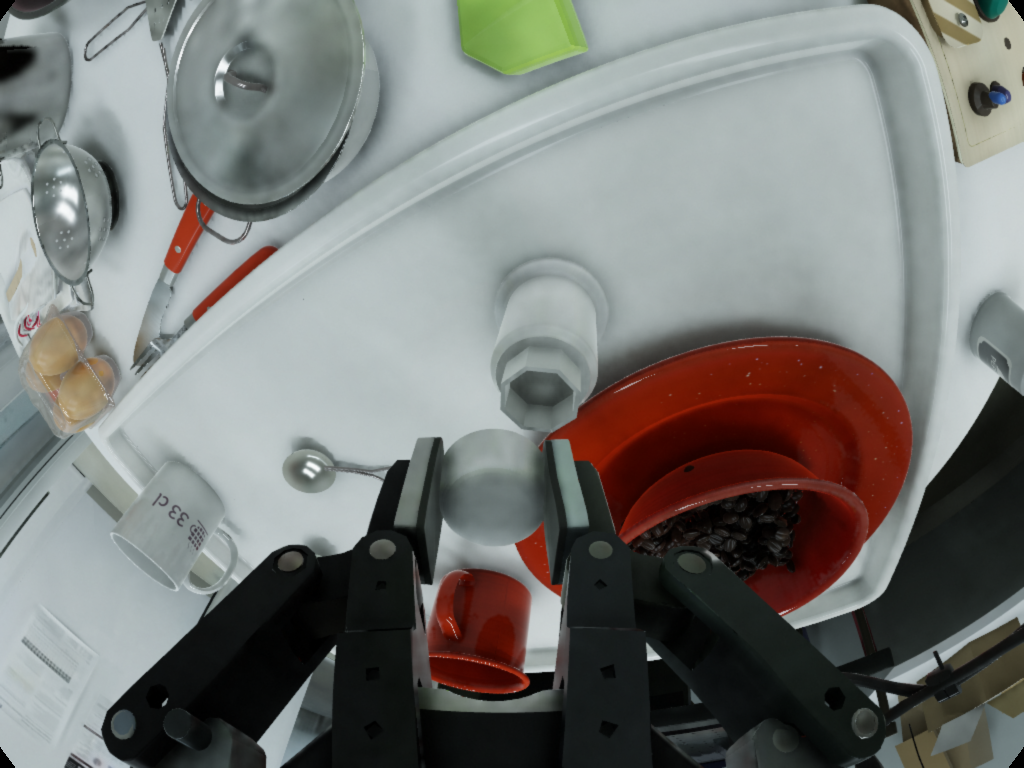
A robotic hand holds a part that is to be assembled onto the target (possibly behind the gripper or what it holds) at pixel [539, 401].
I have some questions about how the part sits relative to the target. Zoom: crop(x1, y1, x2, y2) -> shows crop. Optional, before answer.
crop(420, 320, 660, 560)
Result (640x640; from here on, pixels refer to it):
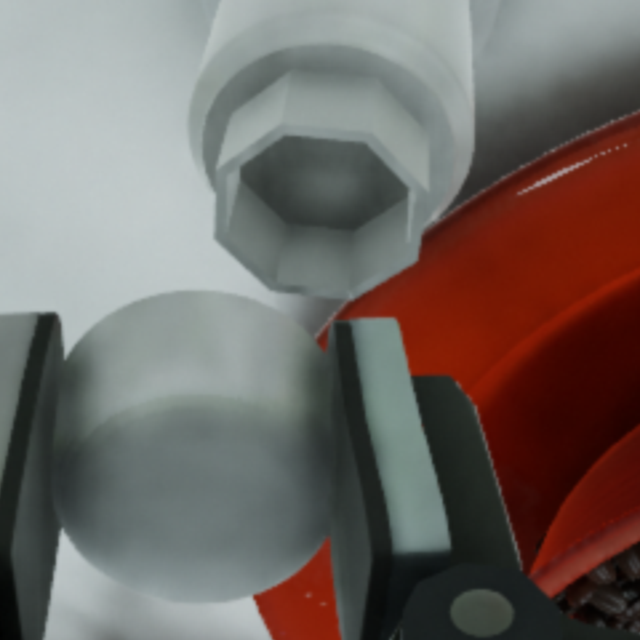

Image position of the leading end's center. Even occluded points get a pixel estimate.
[197, 418]

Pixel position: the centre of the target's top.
[318, 216]

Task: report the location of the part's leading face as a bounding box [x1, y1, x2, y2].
[52, 290, 341, 530]

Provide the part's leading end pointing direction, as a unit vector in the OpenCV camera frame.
[-0.03, -0.36, 0.93]

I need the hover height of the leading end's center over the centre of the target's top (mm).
21.9 mm

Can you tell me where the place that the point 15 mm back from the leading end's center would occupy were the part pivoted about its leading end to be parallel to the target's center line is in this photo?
[173, 523]

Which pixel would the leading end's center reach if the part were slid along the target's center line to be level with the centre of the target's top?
[226, 291]

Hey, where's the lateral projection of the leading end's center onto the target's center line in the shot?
[301, 343]

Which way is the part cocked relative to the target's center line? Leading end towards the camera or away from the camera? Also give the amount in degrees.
away, 14 degrees

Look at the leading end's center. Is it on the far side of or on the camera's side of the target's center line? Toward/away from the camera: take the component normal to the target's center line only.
far side

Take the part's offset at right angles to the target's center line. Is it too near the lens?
No
